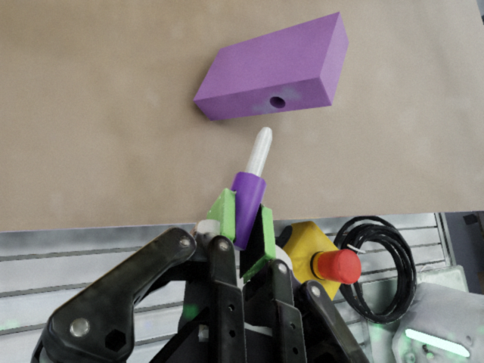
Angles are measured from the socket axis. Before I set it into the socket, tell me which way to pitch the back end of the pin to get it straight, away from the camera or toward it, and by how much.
Toward the camera by 4°
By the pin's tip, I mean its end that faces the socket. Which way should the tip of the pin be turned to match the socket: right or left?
Right
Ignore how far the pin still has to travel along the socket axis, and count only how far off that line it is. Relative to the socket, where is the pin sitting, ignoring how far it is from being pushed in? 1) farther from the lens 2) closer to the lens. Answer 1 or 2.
1
